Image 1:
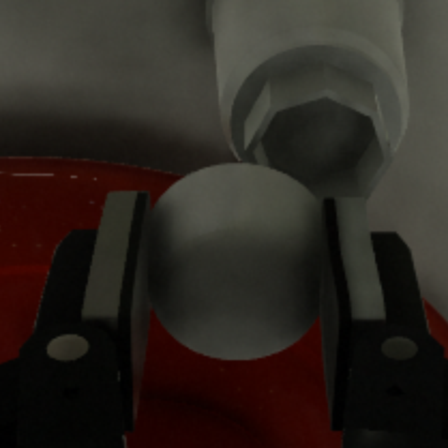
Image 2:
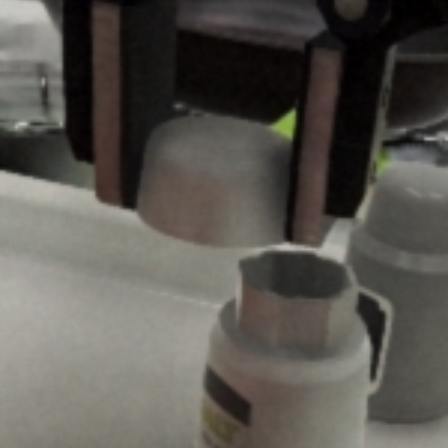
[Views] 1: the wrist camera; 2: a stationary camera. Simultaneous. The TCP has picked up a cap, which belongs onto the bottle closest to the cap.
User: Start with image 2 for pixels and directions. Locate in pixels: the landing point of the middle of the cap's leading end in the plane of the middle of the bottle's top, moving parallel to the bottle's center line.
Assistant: (219, 279)
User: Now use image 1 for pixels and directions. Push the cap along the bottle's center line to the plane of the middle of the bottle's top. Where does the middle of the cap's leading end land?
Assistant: (239, 201)
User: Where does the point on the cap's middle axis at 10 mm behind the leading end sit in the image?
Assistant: (237, 278)
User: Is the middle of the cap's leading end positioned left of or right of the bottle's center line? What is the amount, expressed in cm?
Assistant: left, 1.48 cm
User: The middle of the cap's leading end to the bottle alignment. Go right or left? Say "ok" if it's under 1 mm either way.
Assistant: right
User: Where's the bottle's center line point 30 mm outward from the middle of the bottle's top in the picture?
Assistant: (329, 252)
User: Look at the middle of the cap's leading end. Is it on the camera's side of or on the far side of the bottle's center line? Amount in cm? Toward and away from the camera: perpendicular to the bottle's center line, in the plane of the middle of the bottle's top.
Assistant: far side, 0.88 cm
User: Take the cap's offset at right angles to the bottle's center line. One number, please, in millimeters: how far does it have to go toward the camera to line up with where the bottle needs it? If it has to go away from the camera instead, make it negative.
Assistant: +8.8 mm
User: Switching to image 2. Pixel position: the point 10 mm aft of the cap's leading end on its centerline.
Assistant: (226, 165)
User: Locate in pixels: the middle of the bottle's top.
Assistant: (299, 274)
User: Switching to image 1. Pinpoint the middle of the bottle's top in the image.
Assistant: (319, 156)
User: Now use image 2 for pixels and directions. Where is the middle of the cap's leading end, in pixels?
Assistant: (223, 214)
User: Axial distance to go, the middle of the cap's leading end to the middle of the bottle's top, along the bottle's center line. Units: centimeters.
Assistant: 1.42 cm
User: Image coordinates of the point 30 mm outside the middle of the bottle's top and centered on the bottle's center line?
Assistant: (313, 137)
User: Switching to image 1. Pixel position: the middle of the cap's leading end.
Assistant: (238, 245)
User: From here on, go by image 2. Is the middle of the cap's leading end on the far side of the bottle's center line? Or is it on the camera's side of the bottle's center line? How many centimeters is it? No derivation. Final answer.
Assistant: camera's side, 0.62 cm
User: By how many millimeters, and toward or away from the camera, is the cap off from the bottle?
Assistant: 6.2 mm toward the camera.
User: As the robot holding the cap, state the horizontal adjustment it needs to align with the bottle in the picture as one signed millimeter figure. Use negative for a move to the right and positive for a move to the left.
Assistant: -16.1 mm
